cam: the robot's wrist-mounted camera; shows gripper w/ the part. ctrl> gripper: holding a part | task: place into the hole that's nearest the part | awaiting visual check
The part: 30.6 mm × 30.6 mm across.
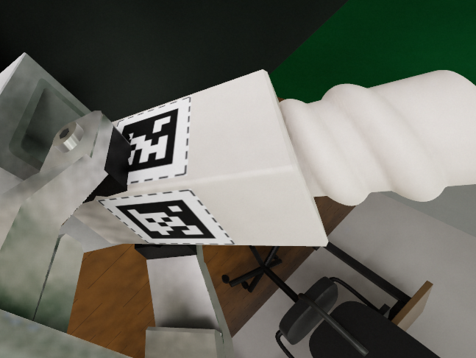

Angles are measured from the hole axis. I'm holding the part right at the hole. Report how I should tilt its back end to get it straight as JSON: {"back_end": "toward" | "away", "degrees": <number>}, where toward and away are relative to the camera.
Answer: {"back_end": "away", "degrees": 7}
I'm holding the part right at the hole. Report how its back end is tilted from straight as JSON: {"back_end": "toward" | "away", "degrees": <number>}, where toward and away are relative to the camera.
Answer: {"back_end": "toward", "degrees": 7}
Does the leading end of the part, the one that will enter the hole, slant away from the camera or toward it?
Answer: away
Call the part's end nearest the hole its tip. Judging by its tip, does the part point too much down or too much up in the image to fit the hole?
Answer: up
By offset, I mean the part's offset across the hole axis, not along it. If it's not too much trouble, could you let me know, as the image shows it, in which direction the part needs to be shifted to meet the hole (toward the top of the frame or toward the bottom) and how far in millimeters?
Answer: Toward the top of the frame, 22.3 mm
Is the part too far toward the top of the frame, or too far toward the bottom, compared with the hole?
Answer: Too far toward the bottom
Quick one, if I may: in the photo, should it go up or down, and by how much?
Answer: Up, 22.3 mm
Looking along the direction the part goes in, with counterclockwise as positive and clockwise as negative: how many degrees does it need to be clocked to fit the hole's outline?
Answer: 6°
